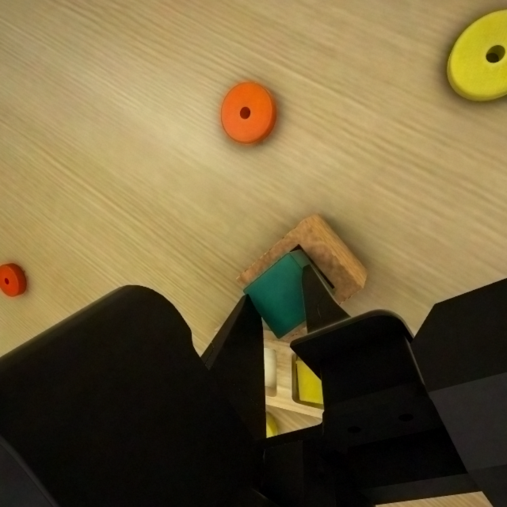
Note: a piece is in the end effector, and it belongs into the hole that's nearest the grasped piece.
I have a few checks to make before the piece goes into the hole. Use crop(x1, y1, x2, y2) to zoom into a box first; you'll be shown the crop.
crop(200, 190, 370, 360)
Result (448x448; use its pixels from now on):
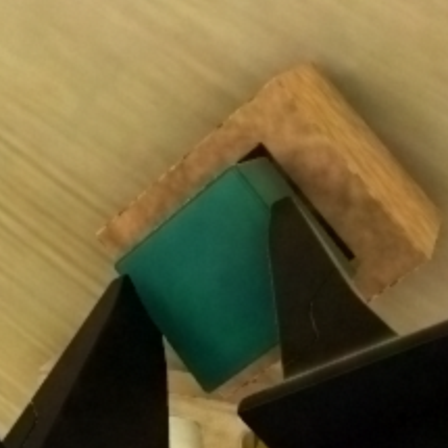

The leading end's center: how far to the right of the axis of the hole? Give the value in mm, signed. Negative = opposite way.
2

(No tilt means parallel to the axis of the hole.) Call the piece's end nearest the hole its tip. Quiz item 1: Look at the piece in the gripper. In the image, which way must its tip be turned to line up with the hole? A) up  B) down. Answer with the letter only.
A

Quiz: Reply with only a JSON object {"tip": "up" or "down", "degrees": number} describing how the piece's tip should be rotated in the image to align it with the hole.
{"tip": "up", "degrees": 7}

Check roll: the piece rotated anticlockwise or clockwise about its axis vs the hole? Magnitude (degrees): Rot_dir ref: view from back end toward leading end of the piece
0°

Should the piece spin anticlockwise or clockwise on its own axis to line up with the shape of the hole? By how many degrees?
0°

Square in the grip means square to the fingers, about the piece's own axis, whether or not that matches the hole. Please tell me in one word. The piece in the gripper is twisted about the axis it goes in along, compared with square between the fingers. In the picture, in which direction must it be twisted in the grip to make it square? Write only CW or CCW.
CW
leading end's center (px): [253, 259]
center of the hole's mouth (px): [249, 248]
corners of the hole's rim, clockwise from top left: [147, 234], [259, 140], [362, 264], [240, 350]
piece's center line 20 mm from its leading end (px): [226, 277]
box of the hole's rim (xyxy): [147, 140, 362, 350]
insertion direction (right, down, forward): [0.39, -0.20, 0.90]
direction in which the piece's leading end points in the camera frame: [0.39, -0.08, 0.92]
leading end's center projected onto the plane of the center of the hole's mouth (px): [256, 255]
